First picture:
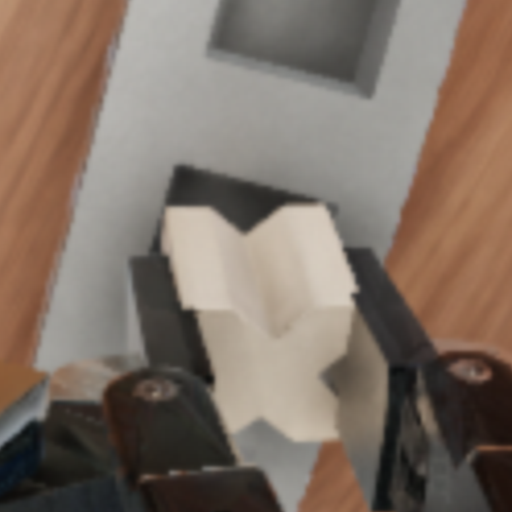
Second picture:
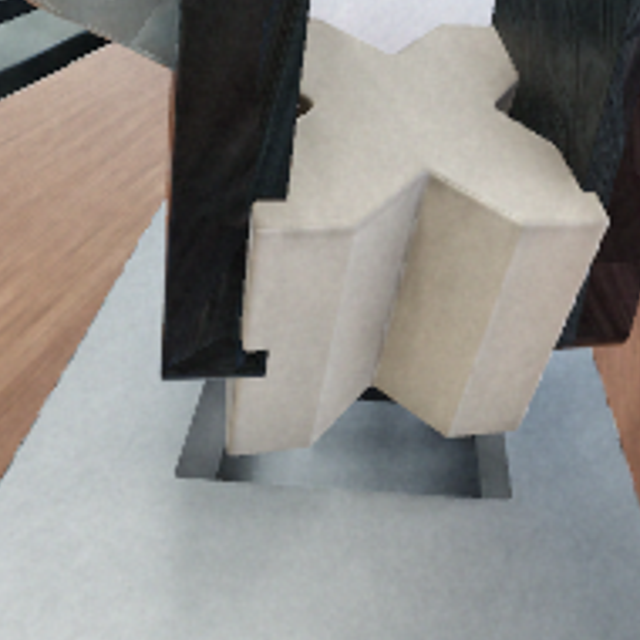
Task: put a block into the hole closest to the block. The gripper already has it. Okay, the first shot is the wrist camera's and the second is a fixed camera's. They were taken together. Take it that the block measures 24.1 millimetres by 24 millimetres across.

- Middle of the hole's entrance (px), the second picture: [353, 370]
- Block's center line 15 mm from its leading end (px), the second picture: [385, 199]
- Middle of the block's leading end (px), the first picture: [239, 273]
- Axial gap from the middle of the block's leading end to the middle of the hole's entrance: 5 mm

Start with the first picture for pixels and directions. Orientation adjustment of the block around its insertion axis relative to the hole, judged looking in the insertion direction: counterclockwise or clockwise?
clockwise

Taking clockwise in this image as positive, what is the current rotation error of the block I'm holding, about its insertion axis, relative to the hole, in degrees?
-13.9°
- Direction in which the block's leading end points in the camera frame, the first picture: [-0.01, -0.50, 0.87]
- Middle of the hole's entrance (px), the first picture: [234, 264]
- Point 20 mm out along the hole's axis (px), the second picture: [363, 175]

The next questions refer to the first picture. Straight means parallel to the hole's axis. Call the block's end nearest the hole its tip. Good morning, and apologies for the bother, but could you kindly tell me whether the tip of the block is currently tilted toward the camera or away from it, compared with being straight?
Toward

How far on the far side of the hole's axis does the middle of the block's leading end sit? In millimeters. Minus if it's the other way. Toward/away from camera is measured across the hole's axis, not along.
0
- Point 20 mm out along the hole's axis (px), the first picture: [248, 309]
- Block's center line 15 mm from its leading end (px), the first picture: [254, 334]
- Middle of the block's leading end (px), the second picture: [357, 317]
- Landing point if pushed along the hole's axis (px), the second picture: [354, 367]
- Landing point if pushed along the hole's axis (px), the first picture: [235, 261]
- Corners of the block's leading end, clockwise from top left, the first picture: [163, 205], [326, 203], [308, 334], [156, 337]
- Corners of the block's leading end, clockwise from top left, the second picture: [222, 219], [450, 217], [521, 436], [226, 458]

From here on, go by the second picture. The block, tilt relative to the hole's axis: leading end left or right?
Left

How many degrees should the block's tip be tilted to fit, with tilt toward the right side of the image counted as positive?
6.8°
